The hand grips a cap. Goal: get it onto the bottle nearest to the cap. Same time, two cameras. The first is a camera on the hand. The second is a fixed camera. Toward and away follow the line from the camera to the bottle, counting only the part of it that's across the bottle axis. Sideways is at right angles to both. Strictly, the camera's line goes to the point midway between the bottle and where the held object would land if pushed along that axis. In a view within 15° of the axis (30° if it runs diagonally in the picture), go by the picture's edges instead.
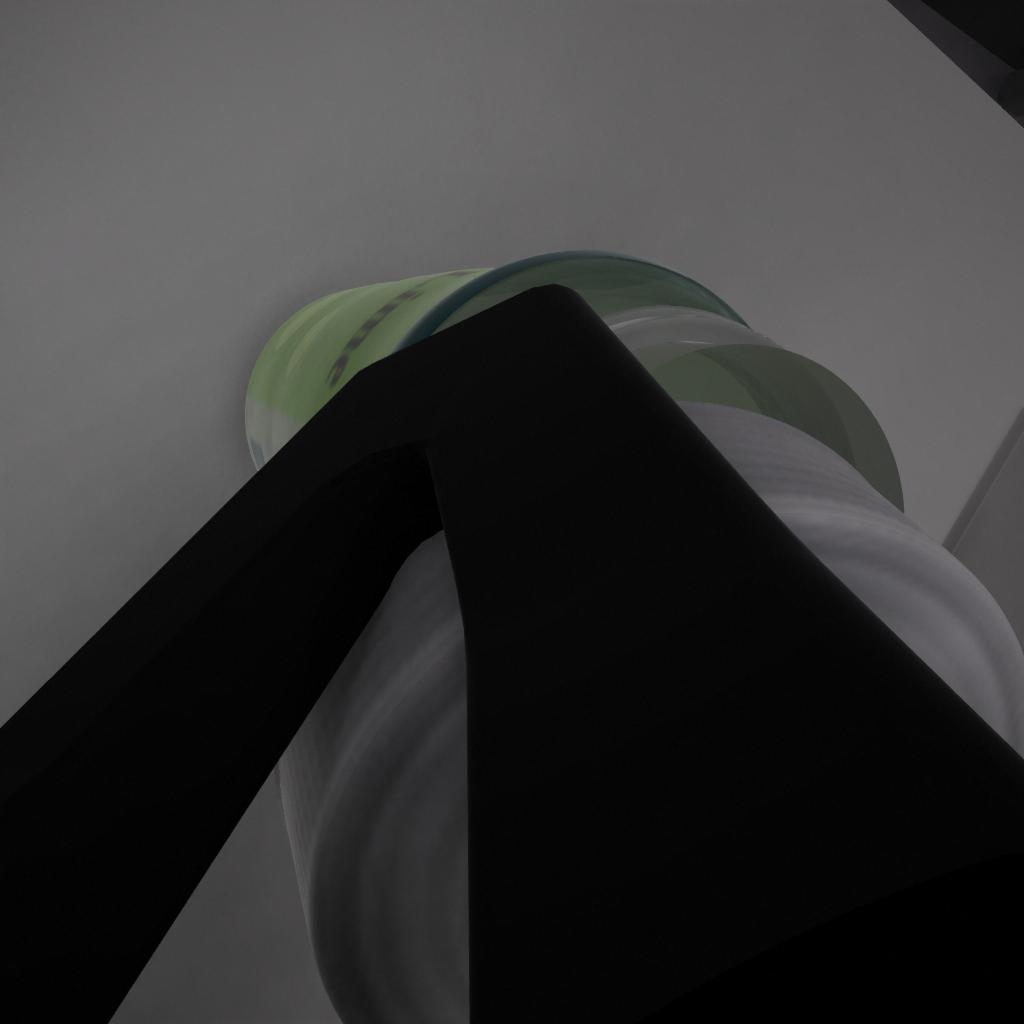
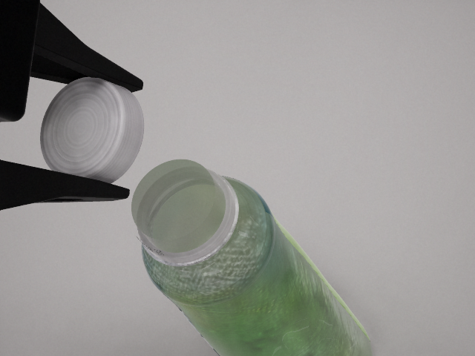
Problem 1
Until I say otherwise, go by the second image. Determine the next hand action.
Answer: Tilt the cap's rear end 18 degrees right, pivoting on its leading end. Move the cap 5 mm right and 23 mm to the near side. Then push it straight on.
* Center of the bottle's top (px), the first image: x=736, y=541
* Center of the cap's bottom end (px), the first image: x=614, y=715
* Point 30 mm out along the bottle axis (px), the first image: x=959, y=617
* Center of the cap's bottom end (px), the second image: x=101, y=136
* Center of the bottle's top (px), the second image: x=172, y=199
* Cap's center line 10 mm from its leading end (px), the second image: x=84, y=129
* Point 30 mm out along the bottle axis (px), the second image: x=142, y=163
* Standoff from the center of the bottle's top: 29 mm
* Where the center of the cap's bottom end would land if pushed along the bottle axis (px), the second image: x=131, y=170
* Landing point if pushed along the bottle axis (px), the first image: x=483, y=610

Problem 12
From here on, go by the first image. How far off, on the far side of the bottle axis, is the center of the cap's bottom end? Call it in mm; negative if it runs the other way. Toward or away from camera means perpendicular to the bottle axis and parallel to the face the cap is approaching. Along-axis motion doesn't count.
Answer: -18

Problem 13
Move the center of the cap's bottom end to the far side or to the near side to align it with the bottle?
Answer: Far side
